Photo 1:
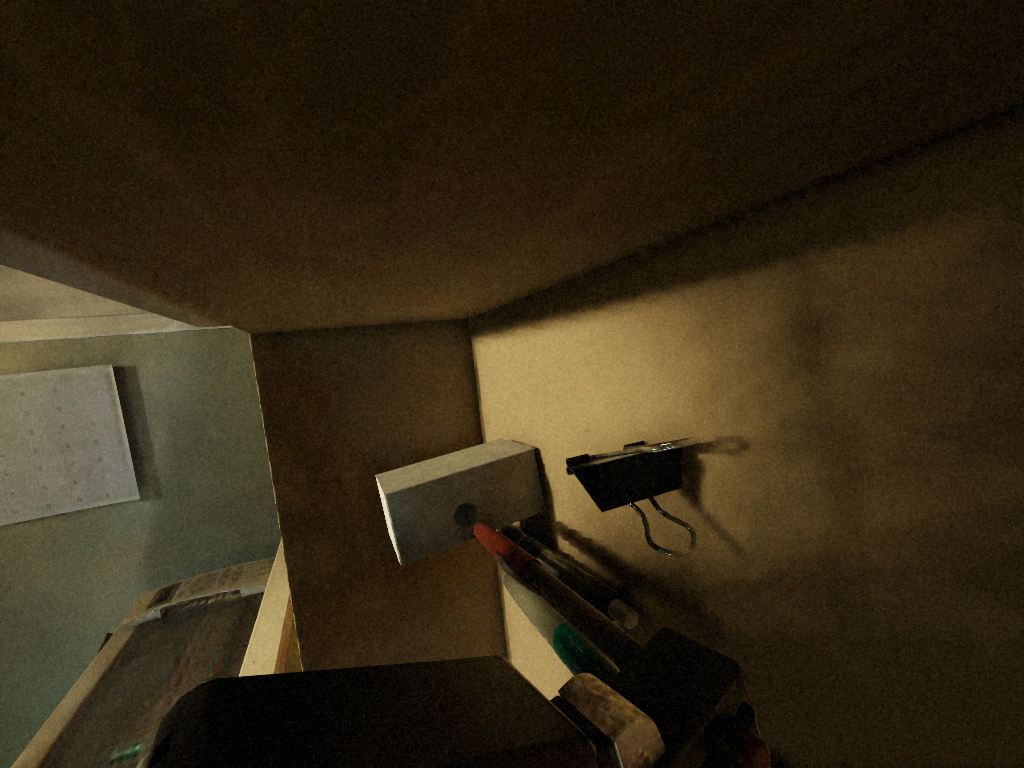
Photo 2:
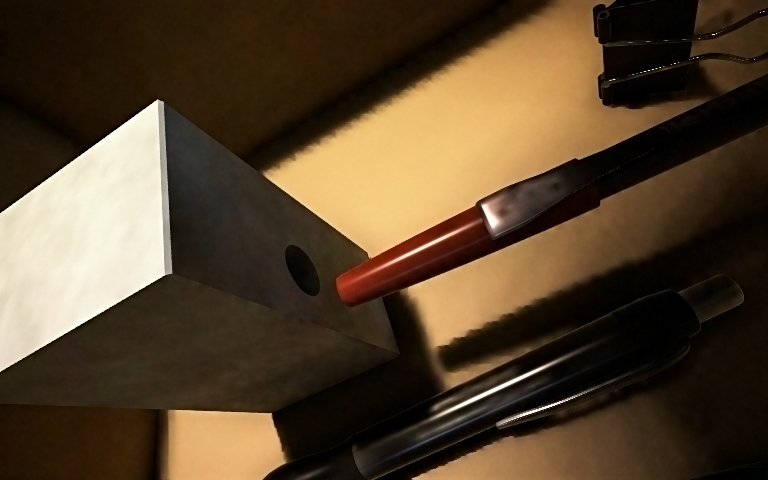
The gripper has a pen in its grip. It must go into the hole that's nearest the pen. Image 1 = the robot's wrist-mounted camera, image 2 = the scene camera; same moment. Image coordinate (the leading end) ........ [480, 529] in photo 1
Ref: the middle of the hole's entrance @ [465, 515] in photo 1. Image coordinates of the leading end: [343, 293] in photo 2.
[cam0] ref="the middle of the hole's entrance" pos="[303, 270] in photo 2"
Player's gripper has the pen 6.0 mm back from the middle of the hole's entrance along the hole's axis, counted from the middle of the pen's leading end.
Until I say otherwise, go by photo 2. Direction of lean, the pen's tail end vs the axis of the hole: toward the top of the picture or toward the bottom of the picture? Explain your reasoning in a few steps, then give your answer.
Leading end at [343, 293]
50 mm back along its center line: [559, 194]
If it were straight, that would be at [556, 185]
The difference has a component of 9.9 px toward the bottom of the picture
At about 5.05 px/mm, that's 9.9 / 5.05 = 2.0 mm
Its tail end leans asin(2.0 / 50) = 2° that way, so its leading end points toward the top of the picture
Answer: Down
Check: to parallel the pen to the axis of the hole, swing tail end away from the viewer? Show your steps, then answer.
Leading end at [343, 293]
50 mm back along its center line: [559, 194]
If it were straight, that would be at [556, 185]
The difference has a component of 1.6 px away from the viewer
At about 0.87 px/mm, that's 1.6 / 0.87 = 1.8 mm
Its tail end leans asin(1.8 / 50) = 2° that way, so its leading end points toward the viewer
Answer: No
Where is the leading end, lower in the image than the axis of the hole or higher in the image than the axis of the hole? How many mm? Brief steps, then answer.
Leading end at [343, 293], hole at [303, 270]
Gap along the axis ≈ 6.0 mm
Pushed straight in, it lands at [321, 304]
Its miss has a component of 38.6 px toward the bottom of the picture
Scale that way ≈ 4.39 px/mm
Offset = 38.6 / 4.39 = 8.8 mm
Answer: 8.8 mm lower
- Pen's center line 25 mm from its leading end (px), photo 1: [500, 546]
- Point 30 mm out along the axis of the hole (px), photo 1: [484, 533]
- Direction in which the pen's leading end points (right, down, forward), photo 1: [-0.44, 0.00, 0.90]
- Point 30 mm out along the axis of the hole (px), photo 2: [419, 208]
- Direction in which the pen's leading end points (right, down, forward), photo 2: [-0.88, 0.42, 0.21]
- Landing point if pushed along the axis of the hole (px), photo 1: [476, 525]
